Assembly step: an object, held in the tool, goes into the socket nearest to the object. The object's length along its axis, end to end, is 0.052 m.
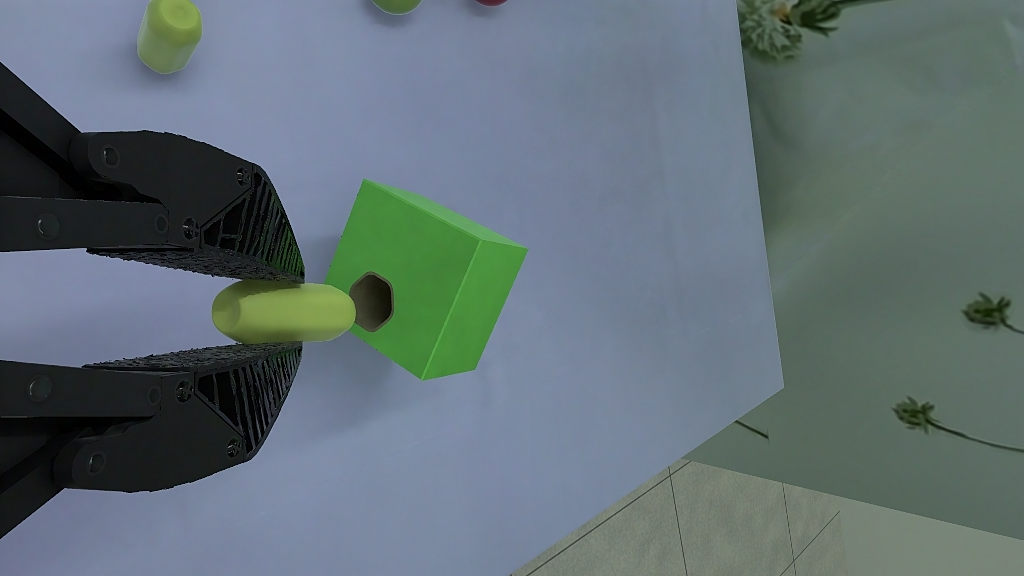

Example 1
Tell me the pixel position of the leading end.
(342, 313)
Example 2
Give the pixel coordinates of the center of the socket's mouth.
(371, 301)
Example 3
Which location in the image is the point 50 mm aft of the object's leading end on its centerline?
(232, 311)
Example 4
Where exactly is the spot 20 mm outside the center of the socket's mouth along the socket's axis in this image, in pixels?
(337, 301)
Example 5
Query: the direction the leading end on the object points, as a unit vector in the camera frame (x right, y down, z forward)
[0.40, 0.05, 0.92]
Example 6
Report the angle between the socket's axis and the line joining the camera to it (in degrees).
40°
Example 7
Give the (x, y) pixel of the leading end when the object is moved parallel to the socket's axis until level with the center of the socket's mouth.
(384, 312)
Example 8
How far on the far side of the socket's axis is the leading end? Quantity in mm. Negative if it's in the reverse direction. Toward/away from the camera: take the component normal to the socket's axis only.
-7.3
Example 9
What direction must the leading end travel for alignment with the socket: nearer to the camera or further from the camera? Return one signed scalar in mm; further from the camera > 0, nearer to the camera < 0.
7.3
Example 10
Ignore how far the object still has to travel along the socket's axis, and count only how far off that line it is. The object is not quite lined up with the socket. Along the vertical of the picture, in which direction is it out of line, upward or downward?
Downward
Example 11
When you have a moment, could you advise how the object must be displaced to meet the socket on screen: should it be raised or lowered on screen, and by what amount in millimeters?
Raised, 4.4 mm
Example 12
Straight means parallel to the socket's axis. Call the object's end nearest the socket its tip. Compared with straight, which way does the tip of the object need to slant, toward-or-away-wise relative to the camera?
Toward the camera
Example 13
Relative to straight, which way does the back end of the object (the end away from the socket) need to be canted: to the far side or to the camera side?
Far side
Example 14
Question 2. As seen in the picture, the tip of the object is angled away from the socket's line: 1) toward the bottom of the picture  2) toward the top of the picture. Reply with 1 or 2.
1
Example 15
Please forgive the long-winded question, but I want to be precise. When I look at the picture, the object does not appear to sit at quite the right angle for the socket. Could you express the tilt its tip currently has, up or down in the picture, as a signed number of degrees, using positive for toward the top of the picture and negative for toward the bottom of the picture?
-2°
